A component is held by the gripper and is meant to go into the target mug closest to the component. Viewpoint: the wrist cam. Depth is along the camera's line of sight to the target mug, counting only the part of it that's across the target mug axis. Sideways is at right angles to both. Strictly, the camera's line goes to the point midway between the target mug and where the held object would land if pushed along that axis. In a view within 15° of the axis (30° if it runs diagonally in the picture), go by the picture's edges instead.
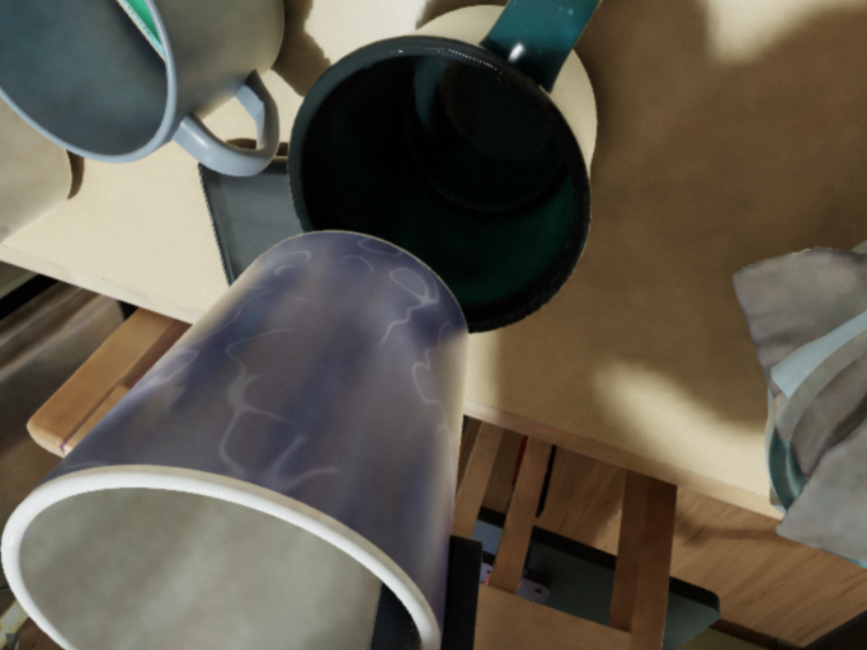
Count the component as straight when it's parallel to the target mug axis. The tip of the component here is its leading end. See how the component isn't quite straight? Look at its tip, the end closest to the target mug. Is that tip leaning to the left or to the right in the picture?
Left
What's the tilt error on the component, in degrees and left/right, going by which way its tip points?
5° left
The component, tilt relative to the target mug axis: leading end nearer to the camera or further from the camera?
further
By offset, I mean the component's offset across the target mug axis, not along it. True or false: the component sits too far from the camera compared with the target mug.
True
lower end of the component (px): [351, 342]
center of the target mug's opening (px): [430, 211]
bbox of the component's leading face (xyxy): [235, 229, 470, 431]
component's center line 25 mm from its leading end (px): [329, 391]
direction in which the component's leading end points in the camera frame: [0.12, -0.55, 0.82]
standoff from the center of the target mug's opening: 41.3 mm
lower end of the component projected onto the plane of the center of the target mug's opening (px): [395, 274]
